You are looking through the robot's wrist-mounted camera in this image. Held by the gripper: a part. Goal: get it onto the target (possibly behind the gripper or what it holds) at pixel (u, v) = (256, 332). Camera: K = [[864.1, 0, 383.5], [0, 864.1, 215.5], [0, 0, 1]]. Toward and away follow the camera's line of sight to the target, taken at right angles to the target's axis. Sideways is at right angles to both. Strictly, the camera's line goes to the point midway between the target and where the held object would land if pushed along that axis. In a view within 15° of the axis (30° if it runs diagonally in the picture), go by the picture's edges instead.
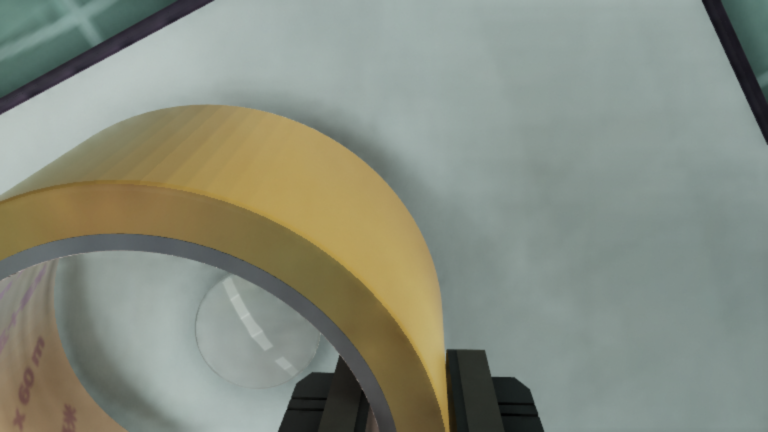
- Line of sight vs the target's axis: 16°
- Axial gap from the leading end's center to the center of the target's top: 10.7 mm
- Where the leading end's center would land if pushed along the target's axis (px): [229, 307]
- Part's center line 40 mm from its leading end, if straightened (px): [196, 377]
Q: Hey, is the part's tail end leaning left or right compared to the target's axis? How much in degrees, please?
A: Left, 2°
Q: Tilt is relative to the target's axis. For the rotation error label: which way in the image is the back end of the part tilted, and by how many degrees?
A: Left, 2°
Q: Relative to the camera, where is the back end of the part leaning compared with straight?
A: Away from the camera
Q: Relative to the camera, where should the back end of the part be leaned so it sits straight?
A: Toward the camera
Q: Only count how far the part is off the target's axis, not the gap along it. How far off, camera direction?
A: 3.4 mm too close to the camera.
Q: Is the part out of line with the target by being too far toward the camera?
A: Yes
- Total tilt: 12°
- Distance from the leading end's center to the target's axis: 8.6 mm
